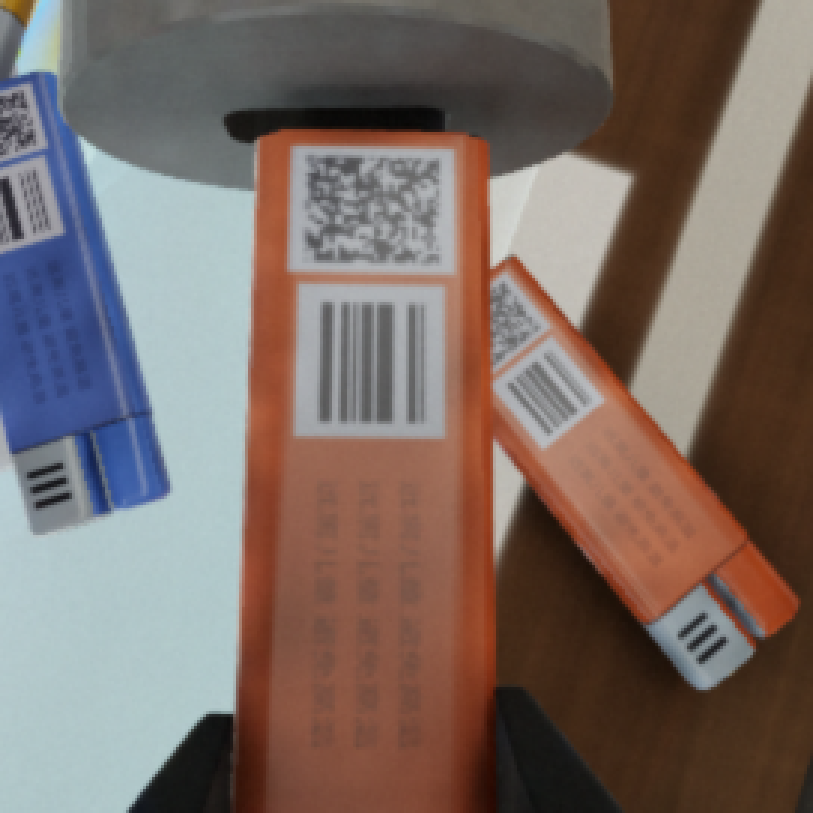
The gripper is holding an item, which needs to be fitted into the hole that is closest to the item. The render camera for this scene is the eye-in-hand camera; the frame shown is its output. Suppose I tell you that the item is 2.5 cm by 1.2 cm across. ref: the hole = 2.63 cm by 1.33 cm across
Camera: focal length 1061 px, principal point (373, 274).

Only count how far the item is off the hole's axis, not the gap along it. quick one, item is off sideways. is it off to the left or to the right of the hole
to the right

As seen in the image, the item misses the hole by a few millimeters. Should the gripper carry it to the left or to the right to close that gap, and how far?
To the left, 4 mm

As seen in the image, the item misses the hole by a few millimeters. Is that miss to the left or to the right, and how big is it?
To the right, 4 mm

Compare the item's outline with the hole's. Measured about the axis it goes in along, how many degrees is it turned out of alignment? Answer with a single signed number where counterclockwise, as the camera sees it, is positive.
-2.5 degrees

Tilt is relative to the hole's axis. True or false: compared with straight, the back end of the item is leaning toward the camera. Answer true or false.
true

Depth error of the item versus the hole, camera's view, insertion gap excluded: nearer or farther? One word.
nearer

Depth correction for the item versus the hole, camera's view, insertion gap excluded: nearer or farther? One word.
farther

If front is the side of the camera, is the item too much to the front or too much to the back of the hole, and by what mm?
Too much to the front, 9 mm.
